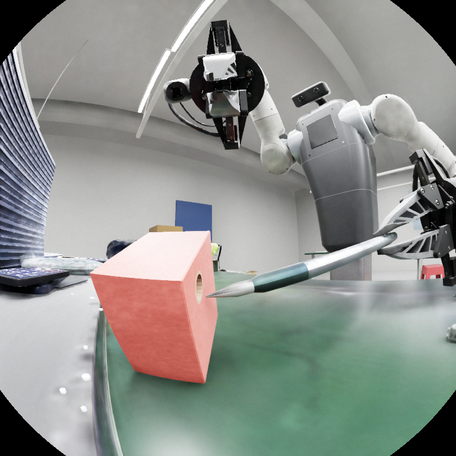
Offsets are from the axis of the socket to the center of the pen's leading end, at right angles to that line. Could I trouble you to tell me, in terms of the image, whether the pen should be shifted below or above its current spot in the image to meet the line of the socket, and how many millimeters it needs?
Above, 4.1 mm
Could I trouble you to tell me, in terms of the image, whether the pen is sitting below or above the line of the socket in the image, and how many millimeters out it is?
Below, 4.1 mm
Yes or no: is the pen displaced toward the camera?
No
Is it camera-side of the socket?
No.
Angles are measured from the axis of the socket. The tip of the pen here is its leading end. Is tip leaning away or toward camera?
toward
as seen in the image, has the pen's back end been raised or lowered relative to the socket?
it's been raised.
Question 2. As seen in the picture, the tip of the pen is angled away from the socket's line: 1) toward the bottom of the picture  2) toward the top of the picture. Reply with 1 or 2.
1
